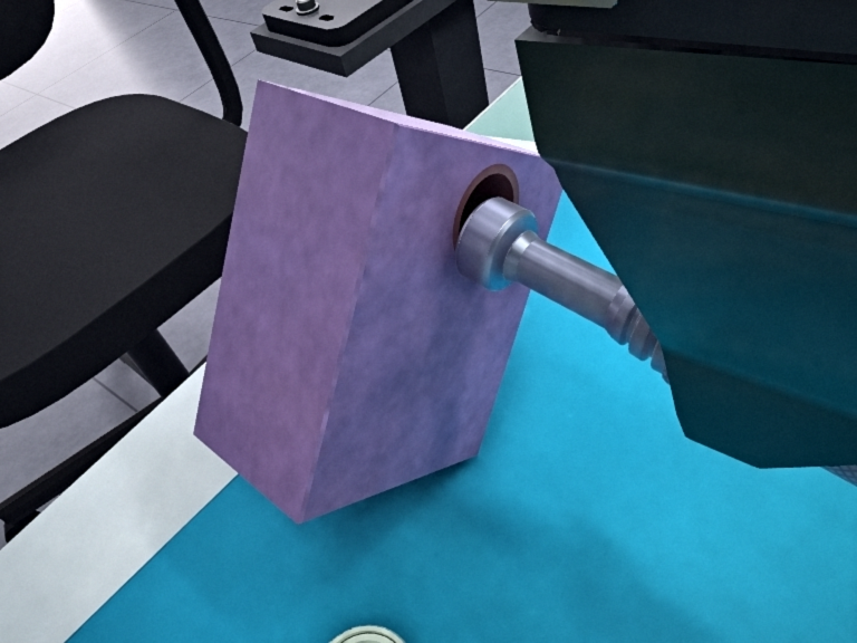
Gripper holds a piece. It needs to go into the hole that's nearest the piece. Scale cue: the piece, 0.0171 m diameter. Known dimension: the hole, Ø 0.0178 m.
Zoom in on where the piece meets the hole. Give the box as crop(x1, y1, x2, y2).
crop(330, 70, 650, 390)
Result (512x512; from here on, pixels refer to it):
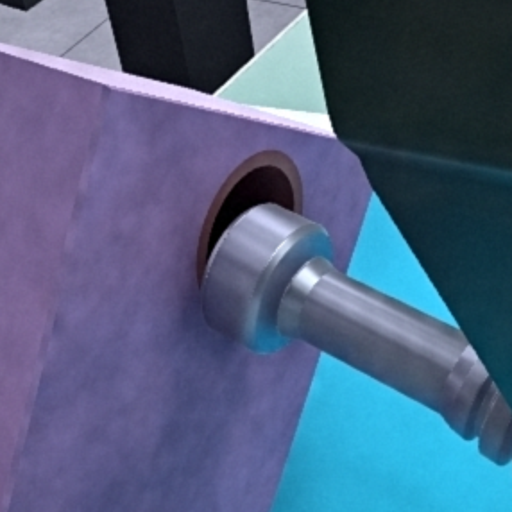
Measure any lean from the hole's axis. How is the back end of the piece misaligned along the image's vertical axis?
Tilted down
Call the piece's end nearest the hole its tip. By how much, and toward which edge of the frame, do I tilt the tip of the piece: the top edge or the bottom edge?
4° toward the bottom edge
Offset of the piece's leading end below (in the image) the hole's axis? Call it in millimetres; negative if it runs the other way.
4.1
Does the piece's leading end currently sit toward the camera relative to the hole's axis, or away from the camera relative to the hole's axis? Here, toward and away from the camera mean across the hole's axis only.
Toward
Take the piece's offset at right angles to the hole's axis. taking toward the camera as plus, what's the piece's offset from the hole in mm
+3.8 mm
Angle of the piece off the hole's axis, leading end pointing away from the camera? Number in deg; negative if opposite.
-5
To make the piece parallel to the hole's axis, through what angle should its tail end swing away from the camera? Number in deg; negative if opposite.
-5
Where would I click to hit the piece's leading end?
x=239, y=265
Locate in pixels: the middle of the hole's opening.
x=251, y=234
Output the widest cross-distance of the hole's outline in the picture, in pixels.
142 px
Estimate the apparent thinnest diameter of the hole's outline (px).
76 px
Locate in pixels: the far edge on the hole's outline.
x=285, y=248
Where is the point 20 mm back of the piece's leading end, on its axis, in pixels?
x=376, y=334
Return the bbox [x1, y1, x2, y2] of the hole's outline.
[206, 165, 294, 300]
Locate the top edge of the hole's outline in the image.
x=278, y=167
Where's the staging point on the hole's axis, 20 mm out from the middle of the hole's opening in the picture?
x=385, y=285
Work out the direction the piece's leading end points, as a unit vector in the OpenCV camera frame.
[-0.76, -0.46, 0.47]
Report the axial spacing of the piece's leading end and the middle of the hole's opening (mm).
2.5 mm
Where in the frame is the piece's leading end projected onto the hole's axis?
x=267, y=240
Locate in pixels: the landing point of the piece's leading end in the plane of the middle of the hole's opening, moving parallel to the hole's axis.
x=224, y=259
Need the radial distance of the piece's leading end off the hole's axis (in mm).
5.6 mm
